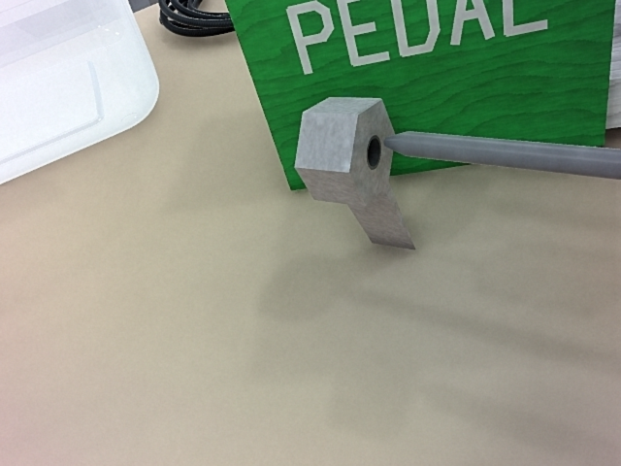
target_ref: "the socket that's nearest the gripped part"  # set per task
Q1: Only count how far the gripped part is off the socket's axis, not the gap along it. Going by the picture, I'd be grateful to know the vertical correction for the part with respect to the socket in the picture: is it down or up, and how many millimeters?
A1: Down, 2.9 mm
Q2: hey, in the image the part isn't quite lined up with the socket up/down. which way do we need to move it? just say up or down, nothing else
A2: down
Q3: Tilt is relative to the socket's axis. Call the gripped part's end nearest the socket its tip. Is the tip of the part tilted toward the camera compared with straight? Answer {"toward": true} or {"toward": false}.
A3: {"toward": false}
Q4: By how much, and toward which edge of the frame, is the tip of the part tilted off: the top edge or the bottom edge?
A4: 2° toward the top edge
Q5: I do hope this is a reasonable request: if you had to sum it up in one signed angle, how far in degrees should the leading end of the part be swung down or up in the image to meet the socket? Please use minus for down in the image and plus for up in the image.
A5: -2°
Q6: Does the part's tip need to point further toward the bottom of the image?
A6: Yes
